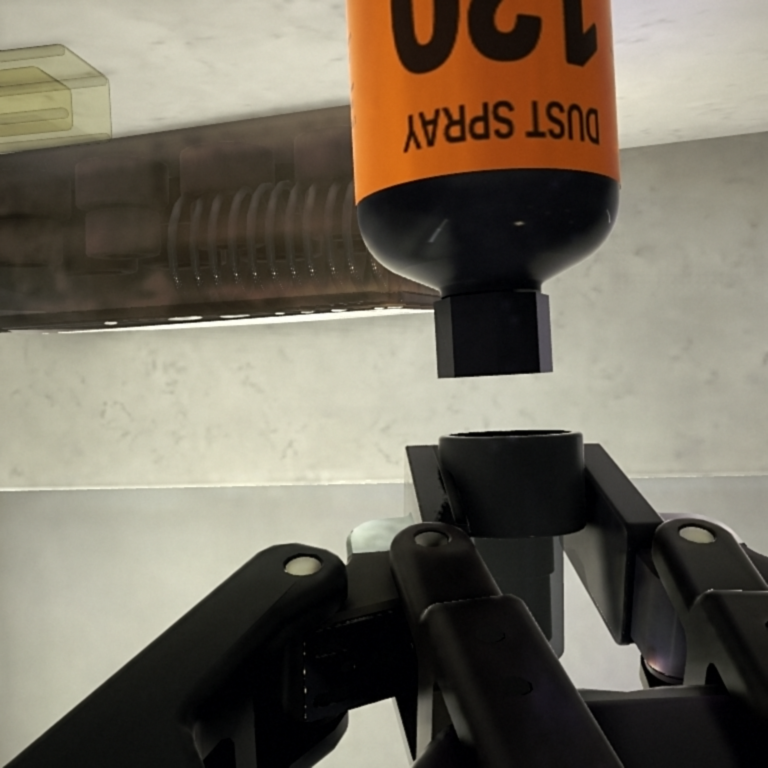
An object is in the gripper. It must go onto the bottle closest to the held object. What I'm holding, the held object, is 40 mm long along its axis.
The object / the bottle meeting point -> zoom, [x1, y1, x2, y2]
[360, 290, 660, 590]
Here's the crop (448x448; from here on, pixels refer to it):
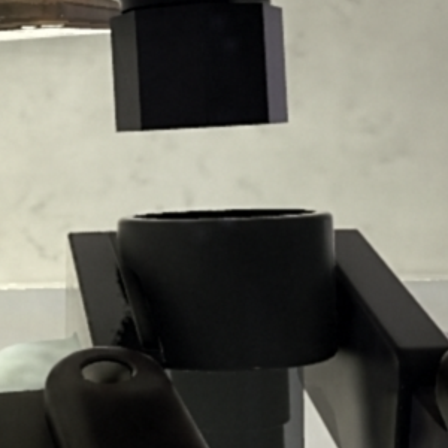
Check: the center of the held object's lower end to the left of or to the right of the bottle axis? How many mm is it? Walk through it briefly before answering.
Leading end at (223, 213), bottle at (200, 127)
Gap along the axis ≈ 10.6 mm
Pushed straight on, it lands at (218, 126)
Its miss has a component of 18.2 px to the right
Scale that way ≈ 8.29 px/mm
Offset = 18.2 / 8.29 = 2.2 mm
=> 2.2 mm right
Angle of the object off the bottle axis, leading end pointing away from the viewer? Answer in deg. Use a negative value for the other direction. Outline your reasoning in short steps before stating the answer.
Leading end at (223, 213)
20 mm back along its center line: (229, 378)
If it were straight, that would be at (232, 377)
The difference has a component of 0.8 px toward the viewer
At about 1.63 px/mm, that's 0.8 / 1.63 = 0.5 mm
Its back end leans asin(0.5 / 20) = 1° that way, so its leading end points away from the viewer
=> 1
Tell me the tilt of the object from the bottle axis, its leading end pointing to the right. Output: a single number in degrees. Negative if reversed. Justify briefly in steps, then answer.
Leading end at (223, 213)
20 mm back along its center line: (229, 378)
If it were straight, that would be at (232, 377)
The difference has a component of 2.8 px to the left
At about 8.31 px/mm, that's 2.8 / 8.31 = 0.3 mm
Its back end leans asin(0.3 / 20) = 1° that way, so its leading end points to the right
=> 1
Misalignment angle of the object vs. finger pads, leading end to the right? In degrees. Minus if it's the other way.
-1
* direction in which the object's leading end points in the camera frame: [-0.04, -1.00, 0.01]
